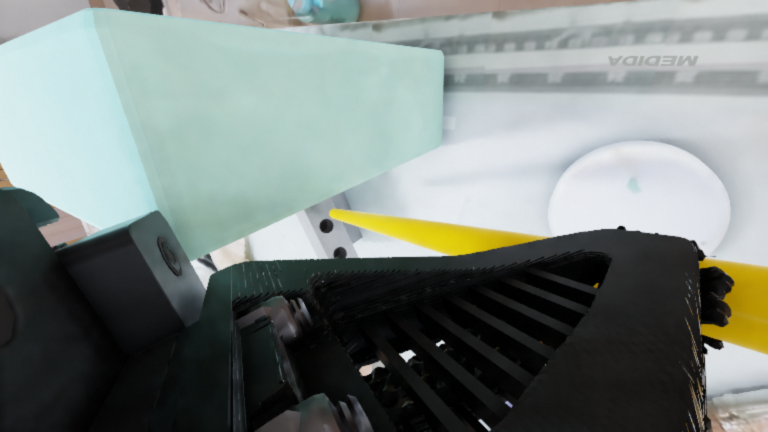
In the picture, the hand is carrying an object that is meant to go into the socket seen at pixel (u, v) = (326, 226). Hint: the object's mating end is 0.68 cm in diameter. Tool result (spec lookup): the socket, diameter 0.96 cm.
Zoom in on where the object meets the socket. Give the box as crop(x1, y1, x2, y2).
crop(290, 150, 390, 250)
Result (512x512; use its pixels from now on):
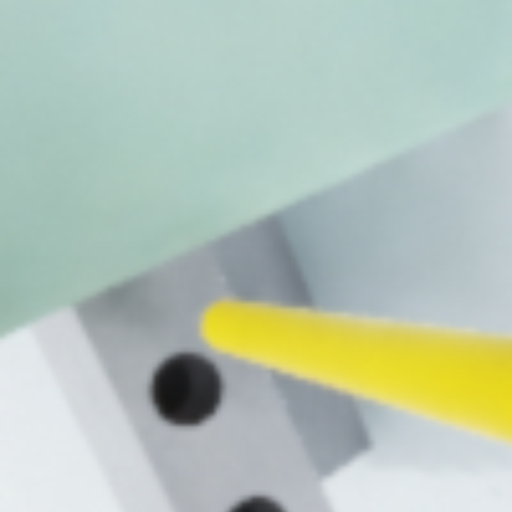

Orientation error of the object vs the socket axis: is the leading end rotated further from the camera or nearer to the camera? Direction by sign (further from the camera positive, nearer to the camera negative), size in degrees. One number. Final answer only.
-5

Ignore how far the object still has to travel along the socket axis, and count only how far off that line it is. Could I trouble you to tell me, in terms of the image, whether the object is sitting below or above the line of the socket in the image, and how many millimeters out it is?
Above, 8 mm

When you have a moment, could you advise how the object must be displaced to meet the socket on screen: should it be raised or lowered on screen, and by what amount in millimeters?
Lowered, 8 mm
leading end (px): (226, 325)
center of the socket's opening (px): (187, 389)
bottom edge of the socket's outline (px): (182, 426)
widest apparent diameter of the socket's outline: 75 px
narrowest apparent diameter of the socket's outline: 72 px
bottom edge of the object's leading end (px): (222, 351)
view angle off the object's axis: 22°
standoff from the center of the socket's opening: 16 mm
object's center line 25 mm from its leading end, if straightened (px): (296, 328)
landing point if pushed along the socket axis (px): (188, 323)
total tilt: 6°
